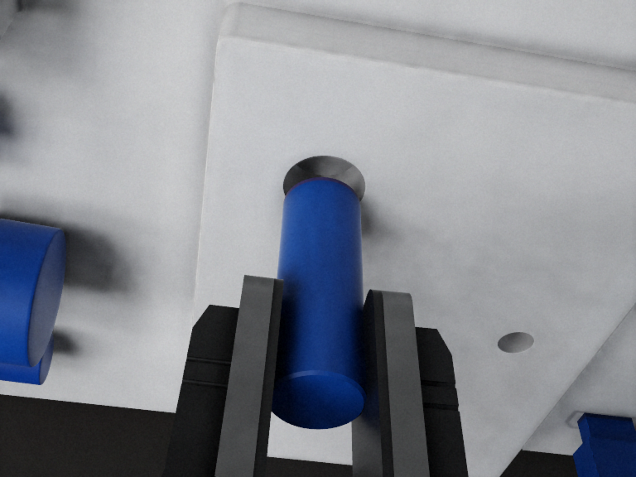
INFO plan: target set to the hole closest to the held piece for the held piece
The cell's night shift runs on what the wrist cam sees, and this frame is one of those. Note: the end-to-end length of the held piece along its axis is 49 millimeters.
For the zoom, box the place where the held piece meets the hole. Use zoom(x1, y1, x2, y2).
zoom(190, 97, 570, 477)
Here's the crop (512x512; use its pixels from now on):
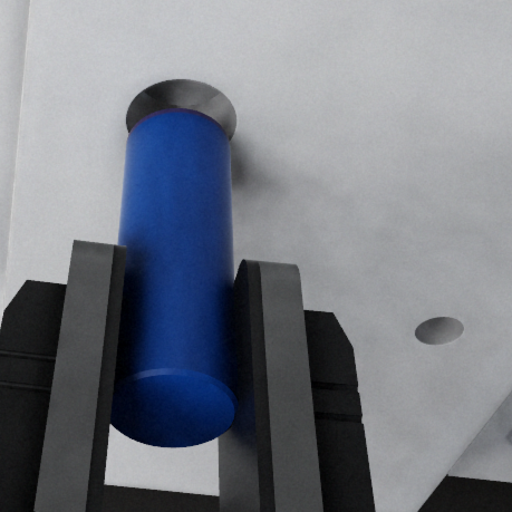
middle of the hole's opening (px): (181, 122)
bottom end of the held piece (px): (178, 147)
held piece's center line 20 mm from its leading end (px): (175, 239)
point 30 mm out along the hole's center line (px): (178, 274)
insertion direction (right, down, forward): [0.02, -0.72, 0.69]
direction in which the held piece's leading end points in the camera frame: [0.02, -0.68, 0.73]
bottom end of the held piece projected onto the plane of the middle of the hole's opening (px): (178, 143)
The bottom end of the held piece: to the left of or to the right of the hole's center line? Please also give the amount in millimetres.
0 mm
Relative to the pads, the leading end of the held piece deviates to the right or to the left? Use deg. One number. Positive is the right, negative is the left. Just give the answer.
0.2
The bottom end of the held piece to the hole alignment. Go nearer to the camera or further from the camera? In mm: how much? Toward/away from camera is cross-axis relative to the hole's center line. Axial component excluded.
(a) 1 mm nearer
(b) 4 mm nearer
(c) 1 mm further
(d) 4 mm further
b
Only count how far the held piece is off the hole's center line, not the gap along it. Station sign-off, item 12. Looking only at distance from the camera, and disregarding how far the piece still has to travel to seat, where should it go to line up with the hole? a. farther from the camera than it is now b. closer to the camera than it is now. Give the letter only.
b
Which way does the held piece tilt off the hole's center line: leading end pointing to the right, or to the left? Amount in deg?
0.2 degrees right
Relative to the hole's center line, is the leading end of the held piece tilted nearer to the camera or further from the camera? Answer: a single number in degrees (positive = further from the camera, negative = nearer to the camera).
2.9
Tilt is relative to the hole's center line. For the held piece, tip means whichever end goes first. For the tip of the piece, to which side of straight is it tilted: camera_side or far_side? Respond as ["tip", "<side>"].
["tip", "far_side"]
